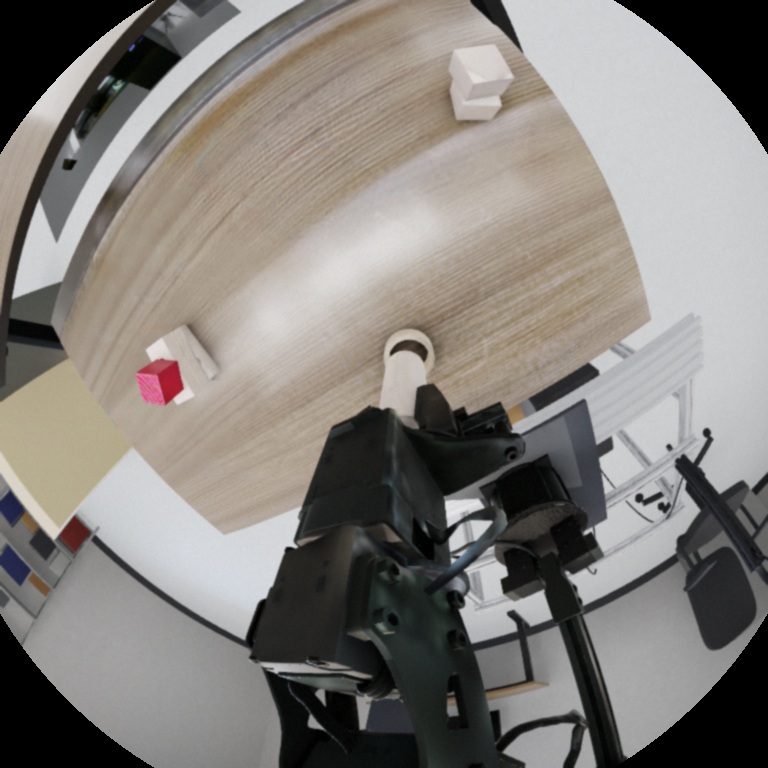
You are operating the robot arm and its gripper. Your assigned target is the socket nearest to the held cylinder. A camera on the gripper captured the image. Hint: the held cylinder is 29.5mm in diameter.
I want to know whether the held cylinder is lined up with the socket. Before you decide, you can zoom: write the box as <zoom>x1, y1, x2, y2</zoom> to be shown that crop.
<zoom>300, 300, 450, 450</zoom>
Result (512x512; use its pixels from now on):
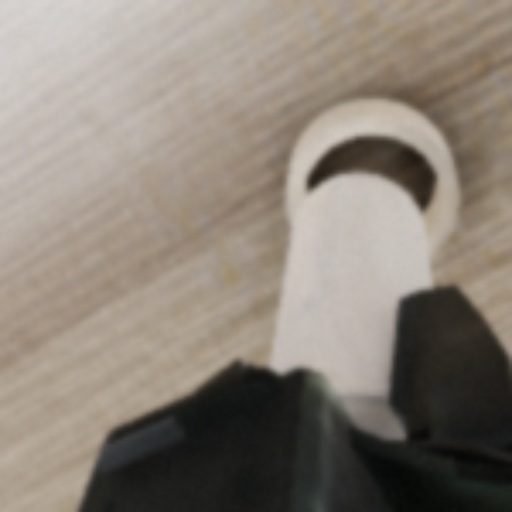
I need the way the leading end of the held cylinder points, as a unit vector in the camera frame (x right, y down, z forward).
[0.07, -0.43, 0.90]
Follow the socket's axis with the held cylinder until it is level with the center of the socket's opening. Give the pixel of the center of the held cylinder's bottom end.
[358, 210]
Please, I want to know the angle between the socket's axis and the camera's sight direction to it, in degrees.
22
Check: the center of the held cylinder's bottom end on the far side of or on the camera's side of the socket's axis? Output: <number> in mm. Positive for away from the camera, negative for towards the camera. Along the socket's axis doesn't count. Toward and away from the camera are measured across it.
2.2
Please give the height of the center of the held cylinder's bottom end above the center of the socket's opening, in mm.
14.6
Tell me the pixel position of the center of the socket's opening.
[372, 201]
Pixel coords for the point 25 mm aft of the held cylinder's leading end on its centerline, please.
[358, 282]
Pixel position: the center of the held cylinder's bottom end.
[358, 234]
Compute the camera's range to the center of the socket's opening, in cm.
24.7 cm
